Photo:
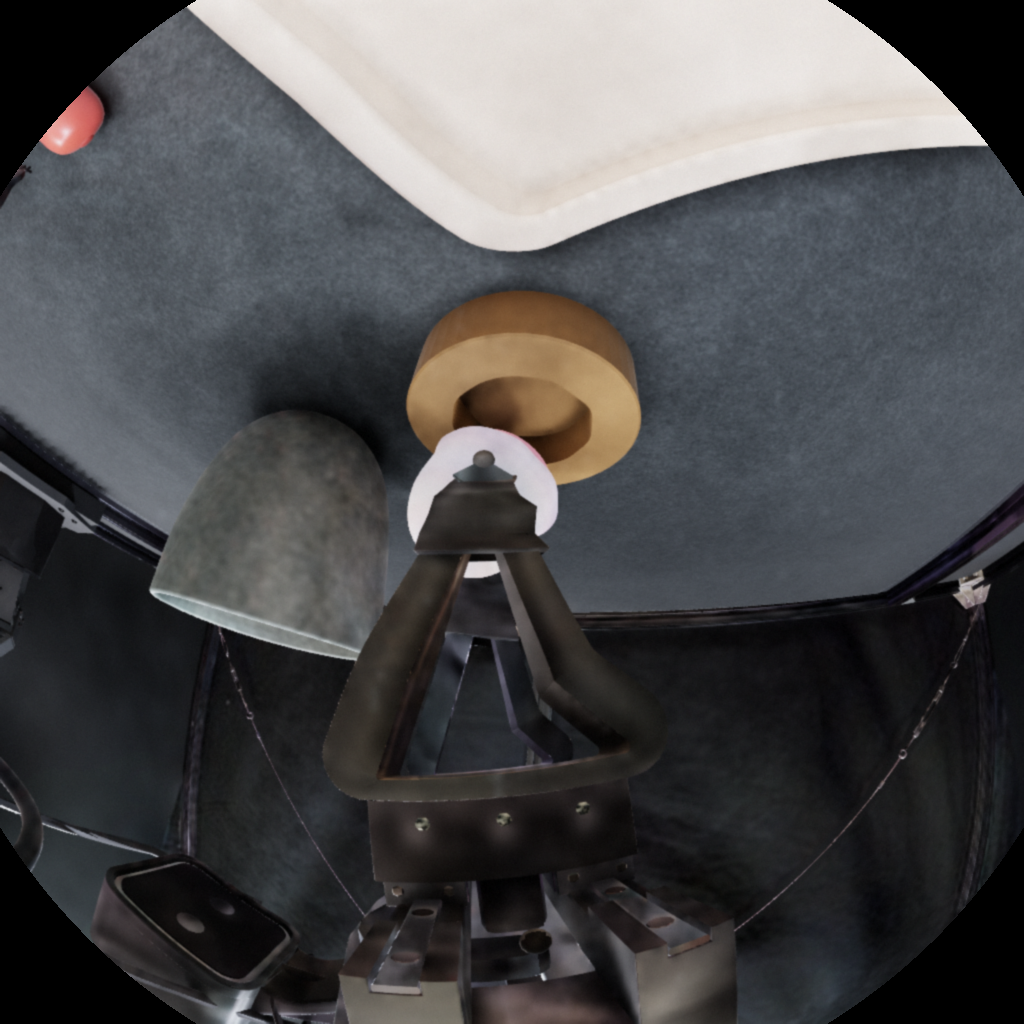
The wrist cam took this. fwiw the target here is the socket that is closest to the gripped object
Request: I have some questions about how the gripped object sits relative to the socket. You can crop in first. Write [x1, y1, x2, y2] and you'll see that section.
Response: [360, 250, 660, 550]
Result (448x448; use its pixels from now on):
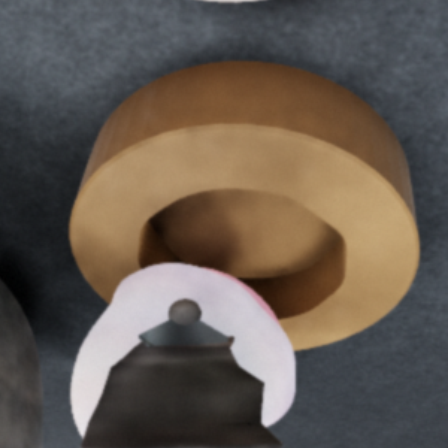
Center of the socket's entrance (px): (242, 264)
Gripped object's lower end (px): (222, 320)
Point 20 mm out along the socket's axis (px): (235, 338)
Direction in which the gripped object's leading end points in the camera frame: [0.47, -0.71, 0.53]
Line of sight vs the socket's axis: 51°
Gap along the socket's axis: 8.1 mm
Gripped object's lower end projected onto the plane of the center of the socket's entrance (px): (225, 293)
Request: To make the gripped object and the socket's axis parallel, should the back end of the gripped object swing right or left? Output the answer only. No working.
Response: Right
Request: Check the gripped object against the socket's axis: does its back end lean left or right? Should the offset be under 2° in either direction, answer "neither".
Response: Left
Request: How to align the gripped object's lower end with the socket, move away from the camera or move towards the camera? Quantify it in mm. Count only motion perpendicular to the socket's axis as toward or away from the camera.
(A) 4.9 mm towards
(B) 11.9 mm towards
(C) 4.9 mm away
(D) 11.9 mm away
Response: B
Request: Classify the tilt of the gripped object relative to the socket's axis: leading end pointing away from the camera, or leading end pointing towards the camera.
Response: Away
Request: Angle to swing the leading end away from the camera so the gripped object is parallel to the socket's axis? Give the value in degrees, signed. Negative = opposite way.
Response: -8
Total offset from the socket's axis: 12.3 mm
